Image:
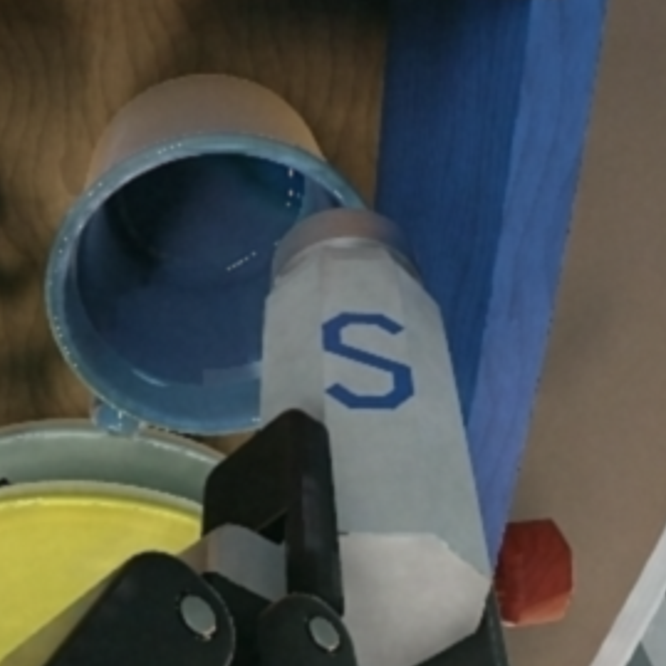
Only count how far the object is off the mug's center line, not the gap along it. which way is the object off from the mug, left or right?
right
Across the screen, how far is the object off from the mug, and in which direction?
28.7 mm to the right
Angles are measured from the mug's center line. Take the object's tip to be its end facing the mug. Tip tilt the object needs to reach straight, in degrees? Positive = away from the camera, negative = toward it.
+3°
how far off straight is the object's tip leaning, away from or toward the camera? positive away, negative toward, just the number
-3°
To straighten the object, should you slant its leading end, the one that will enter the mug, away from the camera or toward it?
away
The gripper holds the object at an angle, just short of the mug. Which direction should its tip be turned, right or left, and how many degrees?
Left, 8 degrees
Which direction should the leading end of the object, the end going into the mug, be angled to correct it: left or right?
left
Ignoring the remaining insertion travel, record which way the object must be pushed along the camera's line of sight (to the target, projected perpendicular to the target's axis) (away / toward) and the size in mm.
Away, 2.0 mm
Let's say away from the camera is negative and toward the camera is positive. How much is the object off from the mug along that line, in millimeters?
+2.0 mm
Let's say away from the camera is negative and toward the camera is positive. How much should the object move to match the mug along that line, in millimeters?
-2.0 mm
